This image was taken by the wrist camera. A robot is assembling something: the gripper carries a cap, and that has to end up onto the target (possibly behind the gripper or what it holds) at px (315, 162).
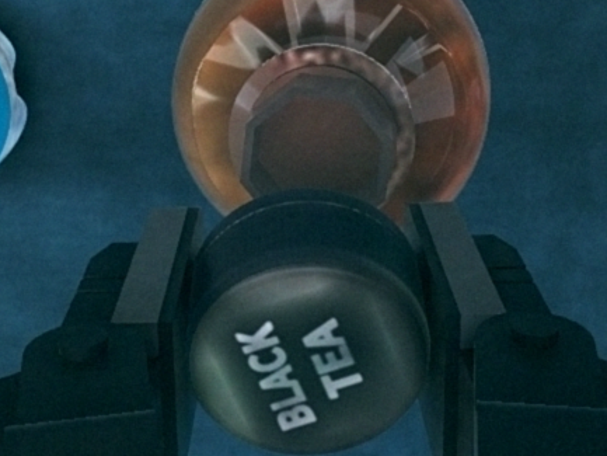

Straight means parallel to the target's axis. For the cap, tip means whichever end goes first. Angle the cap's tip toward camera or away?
away
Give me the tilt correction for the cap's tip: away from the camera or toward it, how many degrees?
Away from the camera, 13°
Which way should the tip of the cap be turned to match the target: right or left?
Right
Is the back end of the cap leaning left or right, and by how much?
Right, 7°
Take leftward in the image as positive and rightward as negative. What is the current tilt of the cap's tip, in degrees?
7°
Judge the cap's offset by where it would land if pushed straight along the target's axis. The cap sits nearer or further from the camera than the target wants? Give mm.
Further, 9 mm.
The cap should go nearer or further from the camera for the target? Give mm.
Nearer, 9 mm.
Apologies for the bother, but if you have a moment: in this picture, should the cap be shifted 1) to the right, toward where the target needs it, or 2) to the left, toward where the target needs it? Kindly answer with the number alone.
2
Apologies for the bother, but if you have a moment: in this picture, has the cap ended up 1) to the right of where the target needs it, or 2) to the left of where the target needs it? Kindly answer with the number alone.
1
